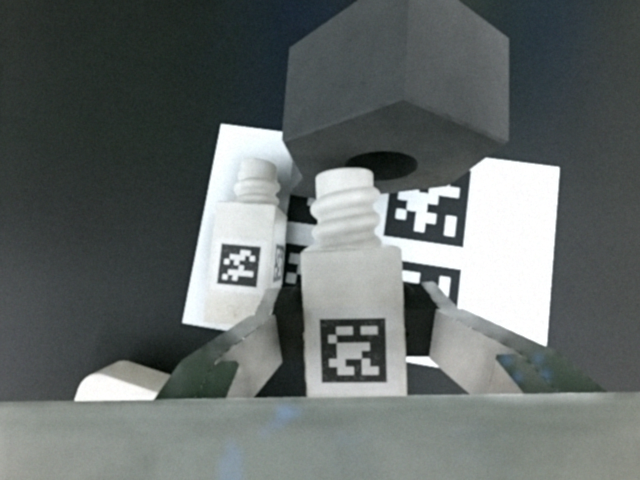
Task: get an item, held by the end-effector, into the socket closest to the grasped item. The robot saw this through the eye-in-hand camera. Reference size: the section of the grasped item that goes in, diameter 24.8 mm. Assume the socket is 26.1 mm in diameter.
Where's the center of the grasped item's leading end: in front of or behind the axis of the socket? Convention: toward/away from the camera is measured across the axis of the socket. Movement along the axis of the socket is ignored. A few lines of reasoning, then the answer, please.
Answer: Leading end at (343, 175), socket at (379, 168)
Gap along the axis ≈ 4.0 mm
Pushed straight in, it lands at (344, 164)
Its miss has a component of 3.5 px toward the viewer
Scale that way ≈ 1.14 px/mm
Offset = 3.5 / 1.14 = 3.1 mm
=> in front

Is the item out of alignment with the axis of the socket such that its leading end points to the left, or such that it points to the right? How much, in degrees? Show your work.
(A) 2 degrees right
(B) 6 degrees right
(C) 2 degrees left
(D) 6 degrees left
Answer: Leading end at (343, 175)
50 mm back along its center line: (349, 313)
If it were straight, that would be at (334, 318)
The difference has a component of 13.8 px to the right
At about 2.87 px/mm, that's 13.8 / 2.87 = 4.8 mm
Its back end leans asin(4.8 / 50) = 6° that way, so its leading end points to the left
=> D

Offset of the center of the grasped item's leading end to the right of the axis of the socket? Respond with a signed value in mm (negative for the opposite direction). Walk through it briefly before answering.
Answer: Leading end at (343, 175), socket at (379, 168)
Gap along the axis ≈ 4.0 mm
Pushed straight in, it lands at (344, 164)
Its miss has a component of 34.9 px to the left
Scale that way ≈ 2.82 px/mm
Offset = 34.9 / 2.82 = 12.4 mm
=> -12.4

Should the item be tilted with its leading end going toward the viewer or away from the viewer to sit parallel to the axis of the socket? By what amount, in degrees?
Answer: away, 7 degrees
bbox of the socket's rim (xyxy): [343, 151, 418, 180]
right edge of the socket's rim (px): (417, 168)
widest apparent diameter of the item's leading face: 57 px
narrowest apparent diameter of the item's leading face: 14 px
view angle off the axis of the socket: 67 degrees
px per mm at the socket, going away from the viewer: 1.1
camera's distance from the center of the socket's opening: 8.9 cm
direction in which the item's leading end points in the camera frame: [-0.05, -1.00, -0.03]
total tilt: 9 degrees
